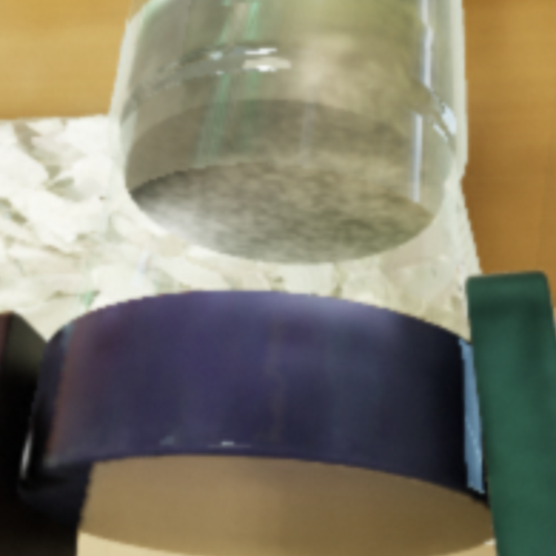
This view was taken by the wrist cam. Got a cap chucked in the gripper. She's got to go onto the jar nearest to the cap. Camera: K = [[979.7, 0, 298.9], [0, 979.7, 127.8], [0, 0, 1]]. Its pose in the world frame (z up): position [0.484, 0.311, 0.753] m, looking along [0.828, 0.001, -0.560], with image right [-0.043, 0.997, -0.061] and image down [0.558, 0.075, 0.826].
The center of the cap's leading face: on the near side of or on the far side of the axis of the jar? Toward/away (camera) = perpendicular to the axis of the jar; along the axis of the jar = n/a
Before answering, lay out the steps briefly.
Leading end at (272, 382), jar at (283, 193)
Gap along the axis ≈ 23.3 mm
Pushed straight on, it lands at (288, 180)
Its miss has a component of 13.5 px to the near side
Scale that way ≈ 4.5 px/mm
Offset = 13.5 / 4.5 = 3.0 mm
Answer: near side
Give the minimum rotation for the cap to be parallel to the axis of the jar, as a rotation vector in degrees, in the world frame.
[0, -1, 0]
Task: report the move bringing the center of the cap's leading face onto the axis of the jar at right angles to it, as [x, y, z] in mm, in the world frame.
[3.0, -0.5, 0.0]
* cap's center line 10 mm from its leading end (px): (264, 486)
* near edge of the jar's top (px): (290, 99)
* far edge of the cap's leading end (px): (266, 445)
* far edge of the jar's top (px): (277, 264)
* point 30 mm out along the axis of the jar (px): (261, 459)
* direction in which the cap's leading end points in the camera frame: [0.05, -0.83, 0.55]
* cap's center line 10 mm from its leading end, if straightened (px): (264, 486)
